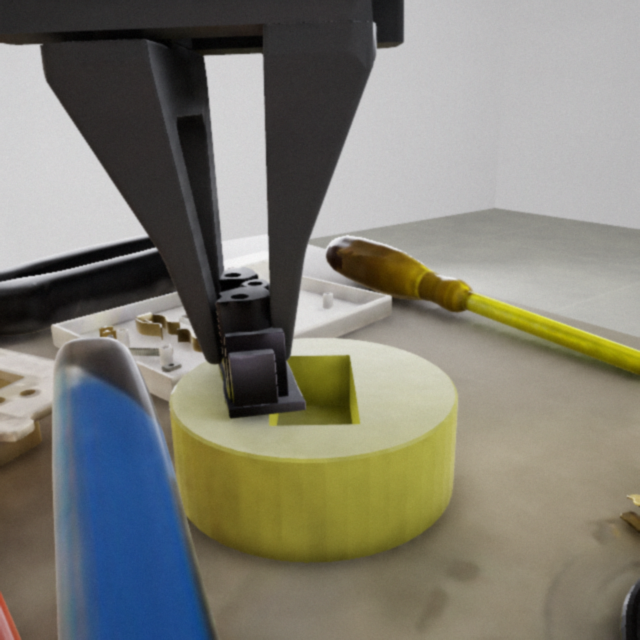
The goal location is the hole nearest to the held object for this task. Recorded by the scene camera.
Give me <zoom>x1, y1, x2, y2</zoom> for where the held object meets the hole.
<zoom>90, 160, 420, 490</zoom>
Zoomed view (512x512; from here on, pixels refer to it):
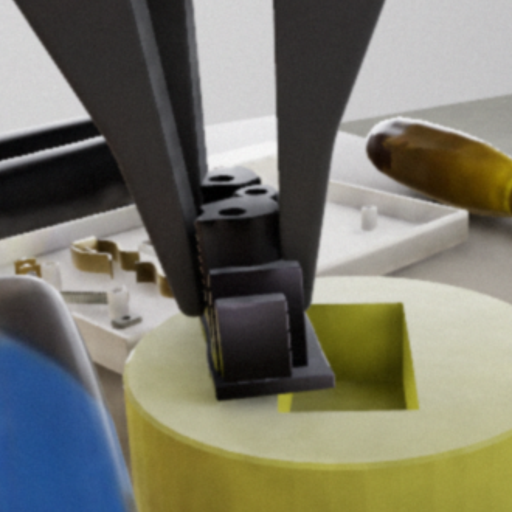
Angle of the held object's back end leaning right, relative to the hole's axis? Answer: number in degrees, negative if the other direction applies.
0
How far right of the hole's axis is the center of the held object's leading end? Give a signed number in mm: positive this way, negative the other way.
-15
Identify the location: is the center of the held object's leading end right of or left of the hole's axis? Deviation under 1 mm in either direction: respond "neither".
Left
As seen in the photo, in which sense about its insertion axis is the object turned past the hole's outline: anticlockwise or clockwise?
anticlockwise
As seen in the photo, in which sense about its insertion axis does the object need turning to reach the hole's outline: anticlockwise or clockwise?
clockwise
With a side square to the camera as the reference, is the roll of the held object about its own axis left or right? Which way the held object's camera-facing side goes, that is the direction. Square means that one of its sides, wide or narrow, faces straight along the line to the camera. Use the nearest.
Right
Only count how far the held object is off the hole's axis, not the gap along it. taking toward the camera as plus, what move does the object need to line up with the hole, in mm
+3 mm
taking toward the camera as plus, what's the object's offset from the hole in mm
-3 mm
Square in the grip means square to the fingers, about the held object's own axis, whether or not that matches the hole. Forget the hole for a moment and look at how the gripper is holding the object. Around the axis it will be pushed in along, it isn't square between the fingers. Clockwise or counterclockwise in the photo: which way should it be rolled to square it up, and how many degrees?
clockwise, 12 degrees
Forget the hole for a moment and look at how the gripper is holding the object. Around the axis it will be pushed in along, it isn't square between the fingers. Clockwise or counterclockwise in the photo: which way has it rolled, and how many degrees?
counterclockwise, 12 degrees
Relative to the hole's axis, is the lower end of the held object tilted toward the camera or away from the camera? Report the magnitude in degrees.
Away, 1 degree
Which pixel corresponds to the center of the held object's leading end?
(258, 342)
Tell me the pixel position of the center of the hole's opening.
(347, 351)
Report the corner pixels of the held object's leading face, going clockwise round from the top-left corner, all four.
(195, 303), (294, 294), (335, 389), (213, 402)
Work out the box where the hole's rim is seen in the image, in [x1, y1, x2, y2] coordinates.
[274, 302, 419, 412]
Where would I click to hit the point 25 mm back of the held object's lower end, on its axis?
(251, 201)
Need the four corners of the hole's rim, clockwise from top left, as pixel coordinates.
(290, 304), (404, 302), (419, 410), (274, 412)
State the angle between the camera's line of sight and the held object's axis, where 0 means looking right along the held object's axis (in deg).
65 degrees
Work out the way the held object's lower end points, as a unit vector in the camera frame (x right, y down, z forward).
[0.01, 0.94, 0.33]
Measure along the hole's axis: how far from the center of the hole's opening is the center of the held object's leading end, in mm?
1 mm
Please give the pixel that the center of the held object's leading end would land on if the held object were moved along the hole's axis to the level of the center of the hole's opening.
(259, 348)
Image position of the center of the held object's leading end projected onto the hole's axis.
(346, 345)
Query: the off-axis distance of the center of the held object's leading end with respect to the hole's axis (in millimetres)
15 mm
